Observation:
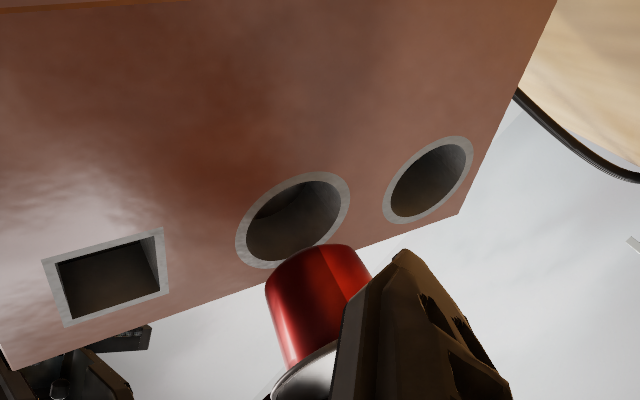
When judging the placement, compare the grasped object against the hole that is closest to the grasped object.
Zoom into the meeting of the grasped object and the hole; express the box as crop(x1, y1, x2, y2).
crop(150, 120, 370, 340)
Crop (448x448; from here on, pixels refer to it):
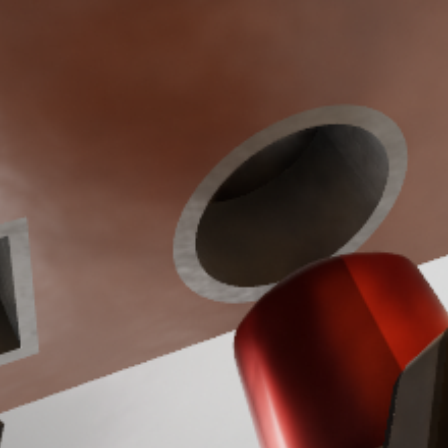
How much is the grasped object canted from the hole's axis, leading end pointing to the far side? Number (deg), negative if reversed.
-5
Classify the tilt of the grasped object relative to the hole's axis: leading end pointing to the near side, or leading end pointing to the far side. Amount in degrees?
Near side, 5°
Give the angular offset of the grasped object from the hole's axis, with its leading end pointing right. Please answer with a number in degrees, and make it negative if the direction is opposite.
8
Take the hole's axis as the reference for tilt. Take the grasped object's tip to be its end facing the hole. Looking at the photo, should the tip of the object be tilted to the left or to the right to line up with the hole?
To the left.
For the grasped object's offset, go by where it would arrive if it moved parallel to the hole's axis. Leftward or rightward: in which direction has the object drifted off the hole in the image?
Leftward
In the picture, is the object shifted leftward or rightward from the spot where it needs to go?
It's shifted leftward.
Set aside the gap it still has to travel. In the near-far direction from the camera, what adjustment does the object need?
Move it farther from the camera.
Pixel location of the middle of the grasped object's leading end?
[314, 284]
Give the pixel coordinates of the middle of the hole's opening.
[295, 209]
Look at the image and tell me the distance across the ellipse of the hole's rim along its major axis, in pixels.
218 px
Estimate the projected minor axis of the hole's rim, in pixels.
127 px
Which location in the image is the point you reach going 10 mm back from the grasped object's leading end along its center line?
[347, 356]
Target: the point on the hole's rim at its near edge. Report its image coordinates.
[257, 151]
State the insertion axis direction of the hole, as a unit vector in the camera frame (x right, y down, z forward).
[-0.49, -0.64, 0.59]
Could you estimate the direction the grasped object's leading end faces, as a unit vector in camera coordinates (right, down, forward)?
[-0.39, -0.76, 0.52]
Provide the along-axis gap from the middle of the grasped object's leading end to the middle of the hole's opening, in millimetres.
12.9 mm
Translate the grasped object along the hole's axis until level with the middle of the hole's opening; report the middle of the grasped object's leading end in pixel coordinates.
[265, 211]
